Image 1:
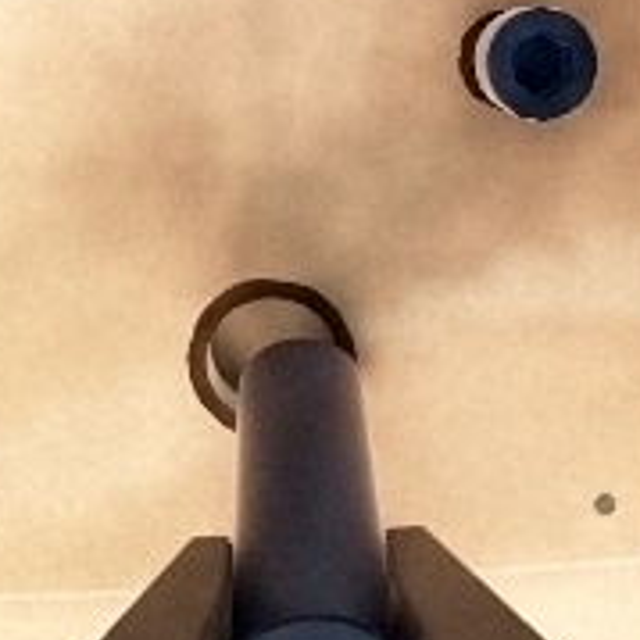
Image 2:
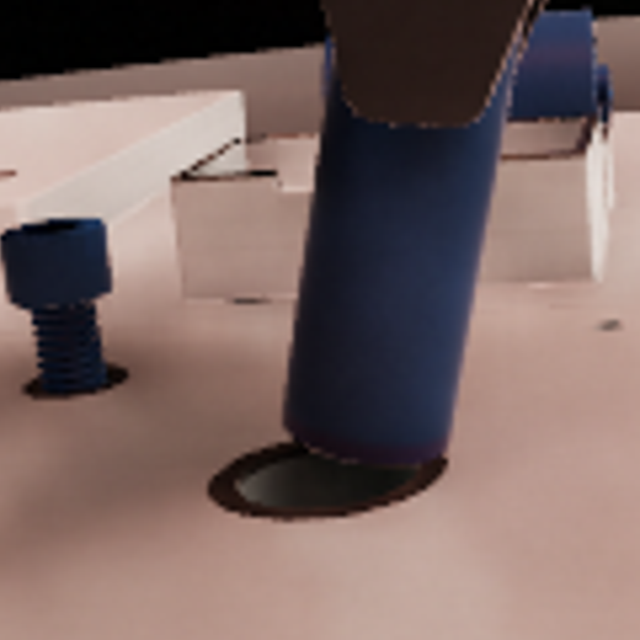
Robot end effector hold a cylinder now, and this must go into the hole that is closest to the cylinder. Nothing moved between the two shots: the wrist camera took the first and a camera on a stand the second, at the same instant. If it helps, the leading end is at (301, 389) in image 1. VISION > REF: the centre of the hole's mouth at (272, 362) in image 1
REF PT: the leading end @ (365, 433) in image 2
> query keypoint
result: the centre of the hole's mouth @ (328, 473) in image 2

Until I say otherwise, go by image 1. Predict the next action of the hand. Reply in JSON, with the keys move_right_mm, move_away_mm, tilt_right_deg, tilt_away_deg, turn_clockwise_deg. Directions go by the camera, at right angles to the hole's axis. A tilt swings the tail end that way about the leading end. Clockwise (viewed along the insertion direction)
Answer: {"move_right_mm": -3.7, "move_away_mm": -3.0, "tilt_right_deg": 0, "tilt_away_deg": -15, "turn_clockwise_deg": 0}
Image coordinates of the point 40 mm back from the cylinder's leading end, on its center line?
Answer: (311, 609)
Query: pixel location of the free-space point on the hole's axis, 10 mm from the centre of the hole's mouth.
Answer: (271, 387)
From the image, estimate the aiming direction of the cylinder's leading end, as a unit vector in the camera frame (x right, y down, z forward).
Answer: [-0.02, -0.54, 0.84]
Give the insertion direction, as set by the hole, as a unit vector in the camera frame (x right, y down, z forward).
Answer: [-0.01, -0.31, 0.95]
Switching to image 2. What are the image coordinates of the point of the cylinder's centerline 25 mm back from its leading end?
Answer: (405, 175)
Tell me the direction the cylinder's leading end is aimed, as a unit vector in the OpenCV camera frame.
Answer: [-0.17, 0.95, 0.26]
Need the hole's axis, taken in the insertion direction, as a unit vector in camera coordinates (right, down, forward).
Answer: [0.08, 0.97, 0.23]
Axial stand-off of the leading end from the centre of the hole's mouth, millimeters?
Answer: 2.5 mm
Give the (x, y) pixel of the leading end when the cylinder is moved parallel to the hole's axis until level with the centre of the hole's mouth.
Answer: (368, 458)
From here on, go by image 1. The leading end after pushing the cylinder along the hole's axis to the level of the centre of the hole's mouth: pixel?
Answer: (300, 383)
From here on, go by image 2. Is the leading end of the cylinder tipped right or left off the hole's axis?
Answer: Left
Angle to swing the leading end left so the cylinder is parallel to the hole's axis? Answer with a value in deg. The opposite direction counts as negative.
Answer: -14
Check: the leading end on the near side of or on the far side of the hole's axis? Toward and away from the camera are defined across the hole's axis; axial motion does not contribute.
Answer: Far side
